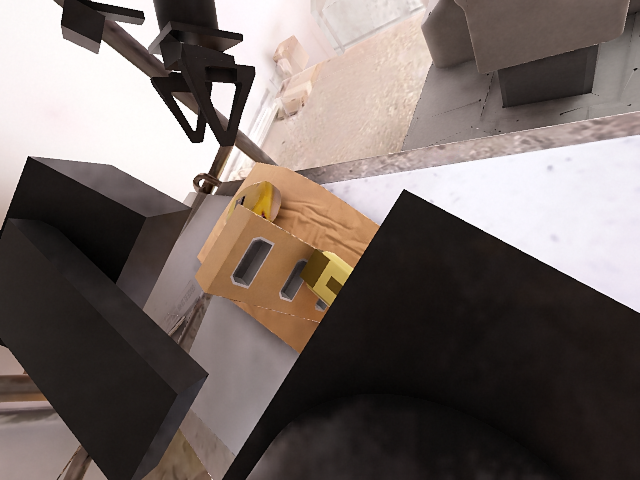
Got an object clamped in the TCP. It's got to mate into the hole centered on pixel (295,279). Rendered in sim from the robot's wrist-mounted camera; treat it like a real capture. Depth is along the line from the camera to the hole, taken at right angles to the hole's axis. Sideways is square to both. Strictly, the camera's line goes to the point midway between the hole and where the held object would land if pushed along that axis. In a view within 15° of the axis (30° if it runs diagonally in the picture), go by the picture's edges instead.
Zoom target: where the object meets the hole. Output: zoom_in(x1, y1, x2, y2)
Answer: zoom_in(240, 190, 390, 340)
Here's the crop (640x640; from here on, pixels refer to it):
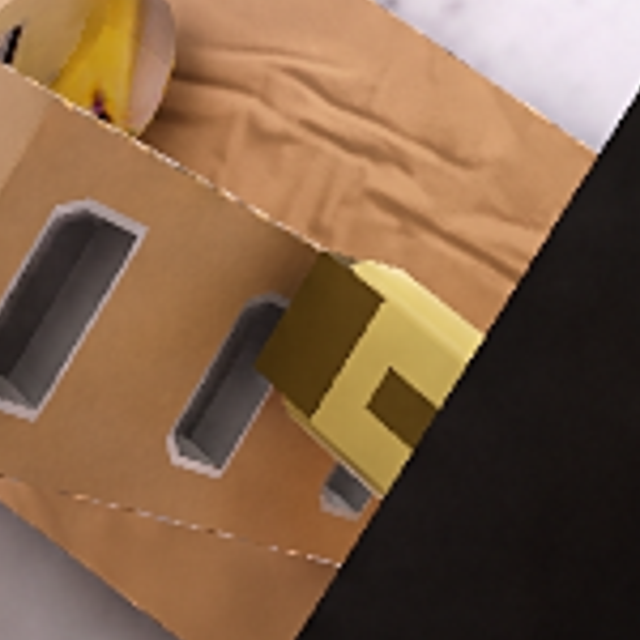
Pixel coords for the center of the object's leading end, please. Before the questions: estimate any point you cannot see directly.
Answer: [311, 313]
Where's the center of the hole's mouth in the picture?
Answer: [237, 383]
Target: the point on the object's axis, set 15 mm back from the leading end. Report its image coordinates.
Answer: [372, 366]
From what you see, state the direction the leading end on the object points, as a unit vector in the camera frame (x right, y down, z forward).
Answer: [-0.63, -0.48, 0.61]
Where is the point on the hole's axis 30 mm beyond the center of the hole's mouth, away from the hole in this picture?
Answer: [353, 476]
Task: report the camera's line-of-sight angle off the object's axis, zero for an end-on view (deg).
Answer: 55
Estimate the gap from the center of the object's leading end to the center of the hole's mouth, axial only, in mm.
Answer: 4
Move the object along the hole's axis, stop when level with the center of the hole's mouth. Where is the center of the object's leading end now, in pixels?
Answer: [295, 303]
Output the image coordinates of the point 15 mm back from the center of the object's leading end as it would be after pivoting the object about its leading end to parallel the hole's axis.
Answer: [370, 353]
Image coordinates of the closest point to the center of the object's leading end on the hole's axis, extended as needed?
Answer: [252, 395]
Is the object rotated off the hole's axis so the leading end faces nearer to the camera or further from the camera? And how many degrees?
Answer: 9 deg nearer
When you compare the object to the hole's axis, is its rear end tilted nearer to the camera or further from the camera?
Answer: further
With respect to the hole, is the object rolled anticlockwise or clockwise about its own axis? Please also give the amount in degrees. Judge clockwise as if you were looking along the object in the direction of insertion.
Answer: 7 deg anticlockwise
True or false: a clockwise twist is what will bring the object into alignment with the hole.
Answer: True
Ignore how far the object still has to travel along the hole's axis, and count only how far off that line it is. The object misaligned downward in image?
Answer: No
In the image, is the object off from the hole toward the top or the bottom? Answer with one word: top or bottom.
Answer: top
